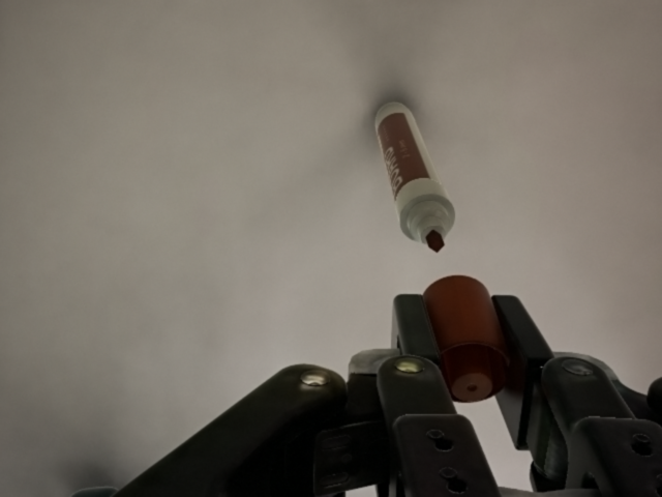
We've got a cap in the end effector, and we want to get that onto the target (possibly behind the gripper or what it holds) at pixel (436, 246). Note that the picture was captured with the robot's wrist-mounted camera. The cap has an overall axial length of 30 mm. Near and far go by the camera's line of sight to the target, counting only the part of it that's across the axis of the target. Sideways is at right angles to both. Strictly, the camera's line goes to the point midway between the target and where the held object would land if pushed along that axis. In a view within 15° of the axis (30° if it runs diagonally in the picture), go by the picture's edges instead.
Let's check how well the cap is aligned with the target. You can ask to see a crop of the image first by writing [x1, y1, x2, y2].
[340, 230, 550, 440]
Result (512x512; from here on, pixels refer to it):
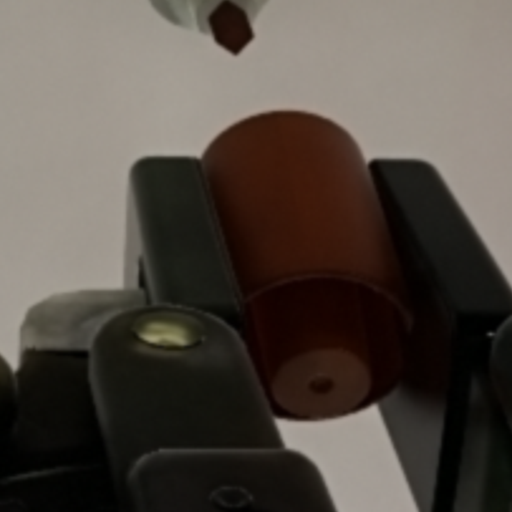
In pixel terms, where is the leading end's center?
(279, 177)
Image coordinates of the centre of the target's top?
(235, 40)
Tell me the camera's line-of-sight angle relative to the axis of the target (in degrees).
32°
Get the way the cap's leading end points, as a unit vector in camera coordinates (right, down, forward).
[0.03, -0.55, 0.83]
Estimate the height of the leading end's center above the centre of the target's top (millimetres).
26 mm
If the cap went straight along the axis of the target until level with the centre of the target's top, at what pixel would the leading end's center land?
(236, 51)
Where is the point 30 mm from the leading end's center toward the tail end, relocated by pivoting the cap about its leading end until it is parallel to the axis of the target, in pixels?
(345, 369)
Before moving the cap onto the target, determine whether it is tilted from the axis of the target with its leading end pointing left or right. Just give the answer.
right
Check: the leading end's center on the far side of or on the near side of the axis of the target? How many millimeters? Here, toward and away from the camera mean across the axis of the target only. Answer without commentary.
far side, 2 mm
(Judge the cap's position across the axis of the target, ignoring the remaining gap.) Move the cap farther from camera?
No
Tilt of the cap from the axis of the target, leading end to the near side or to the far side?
near side
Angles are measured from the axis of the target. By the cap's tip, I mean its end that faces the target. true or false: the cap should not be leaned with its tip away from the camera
false
